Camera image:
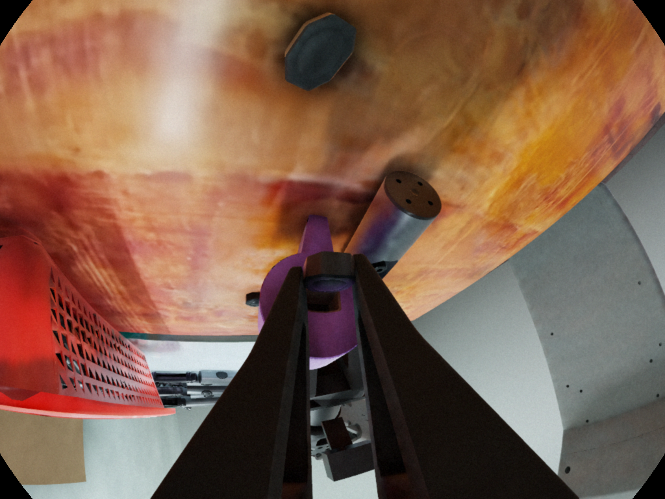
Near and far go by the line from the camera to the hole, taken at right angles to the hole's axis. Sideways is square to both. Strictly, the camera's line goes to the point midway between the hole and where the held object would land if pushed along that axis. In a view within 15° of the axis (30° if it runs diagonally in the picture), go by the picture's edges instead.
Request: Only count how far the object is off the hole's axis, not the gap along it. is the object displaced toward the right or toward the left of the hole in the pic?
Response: toward the left
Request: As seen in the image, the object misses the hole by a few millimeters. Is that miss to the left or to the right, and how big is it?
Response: To the left, 2 mm
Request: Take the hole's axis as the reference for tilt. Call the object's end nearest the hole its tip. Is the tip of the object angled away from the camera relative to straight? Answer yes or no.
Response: yes
